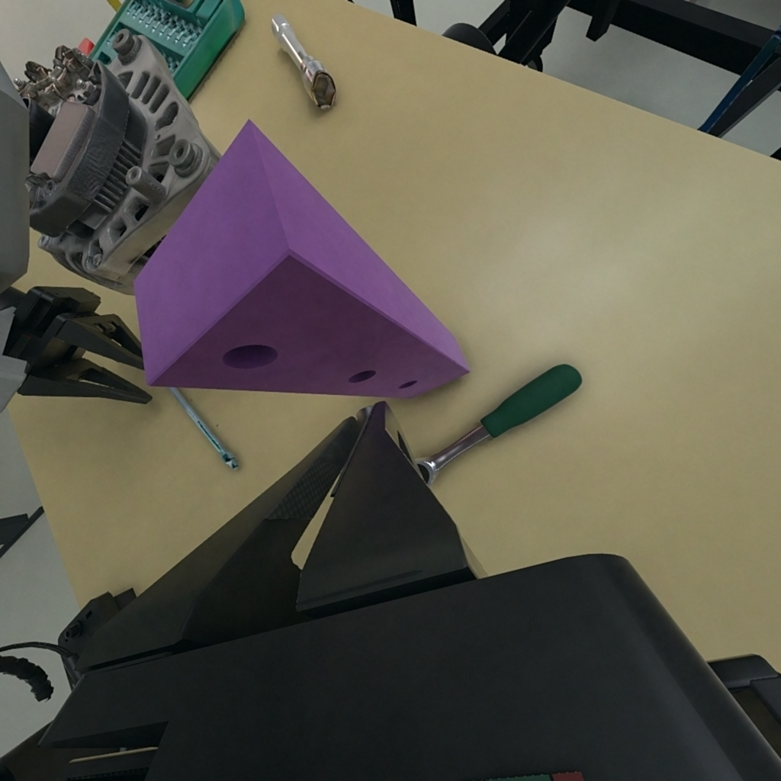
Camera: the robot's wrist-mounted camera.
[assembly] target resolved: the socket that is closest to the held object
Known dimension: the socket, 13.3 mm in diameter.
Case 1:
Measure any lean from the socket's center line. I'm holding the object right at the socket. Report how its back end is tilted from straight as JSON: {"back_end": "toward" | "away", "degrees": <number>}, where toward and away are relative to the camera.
{"back_end": "toward", "degrees": 9.6}

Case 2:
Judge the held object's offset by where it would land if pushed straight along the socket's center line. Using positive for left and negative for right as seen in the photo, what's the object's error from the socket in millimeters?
+2.3 mm

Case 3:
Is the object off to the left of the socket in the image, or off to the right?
It's off to the left.
